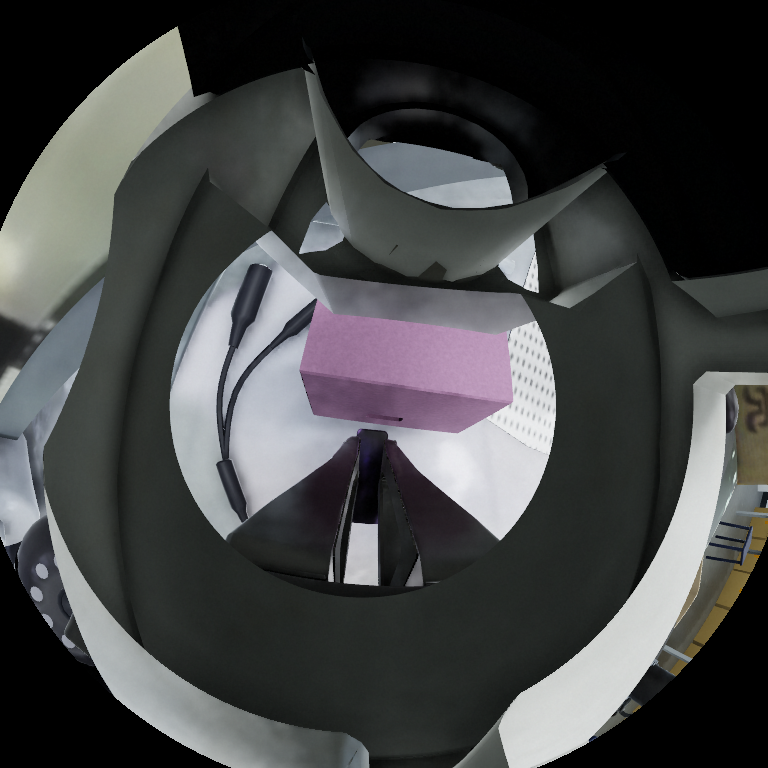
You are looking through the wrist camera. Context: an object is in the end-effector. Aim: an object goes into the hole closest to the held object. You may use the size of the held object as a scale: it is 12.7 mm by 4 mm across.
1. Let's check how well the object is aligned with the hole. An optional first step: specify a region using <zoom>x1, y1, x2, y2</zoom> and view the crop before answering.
<zoom>300, 380, 480, 560</zoom>
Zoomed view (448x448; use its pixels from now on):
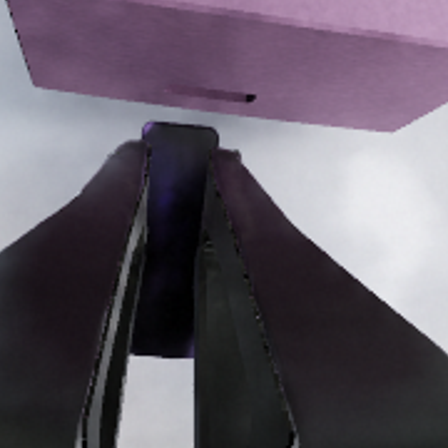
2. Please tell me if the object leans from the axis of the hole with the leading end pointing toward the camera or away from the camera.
toward
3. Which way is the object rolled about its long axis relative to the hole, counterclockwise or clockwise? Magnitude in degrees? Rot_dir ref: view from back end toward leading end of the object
counterclockwise, 3 degrees
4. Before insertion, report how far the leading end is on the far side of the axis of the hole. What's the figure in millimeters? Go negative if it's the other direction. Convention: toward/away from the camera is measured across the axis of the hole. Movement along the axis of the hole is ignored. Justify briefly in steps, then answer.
Leading end at (181, 123), hole at (210, 93)
Gap along the axis ≈ 4.8 mm
Pushed straight in, it lands at (184, 95)
Its miss has a component of 4.5 px away from the camera
Scale that way ≈ 1.62 px/mm
Offset = 4.5 / 1.62 = 2.8 mm
Final answer: 2.8
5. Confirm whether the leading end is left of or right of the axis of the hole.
left
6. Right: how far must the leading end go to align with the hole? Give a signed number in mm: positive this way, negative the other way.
4.2
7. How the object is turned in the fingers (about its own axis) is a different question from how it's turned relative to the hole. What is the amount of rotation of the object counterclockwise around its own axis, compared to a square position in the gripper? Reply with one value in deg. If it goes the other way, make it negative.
-1
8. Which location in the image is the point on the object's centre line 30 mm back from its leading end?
(164, 304)
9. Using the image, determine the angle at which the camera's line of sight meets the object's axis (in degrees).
86 degrees
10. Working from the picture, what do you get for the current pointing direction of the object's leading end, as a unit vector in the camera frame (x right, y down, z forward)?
[0.09, -0.97, 0.22]
